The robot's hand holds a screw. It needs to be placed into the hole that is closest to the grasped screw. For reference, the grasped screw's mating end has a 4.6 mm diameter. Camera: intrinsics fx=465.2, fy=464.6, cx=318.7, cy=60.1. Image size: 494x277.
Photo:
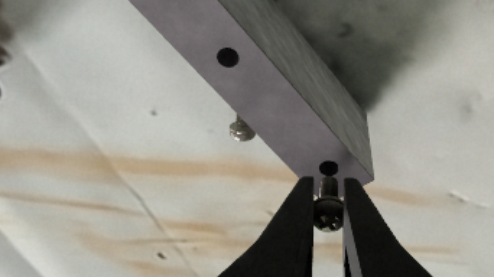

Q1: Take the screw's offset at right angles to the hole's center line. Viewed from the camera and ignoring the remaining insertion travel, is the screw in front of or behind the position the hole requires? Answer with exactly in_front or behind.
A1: behind

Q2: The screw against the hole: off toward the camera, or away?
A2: away
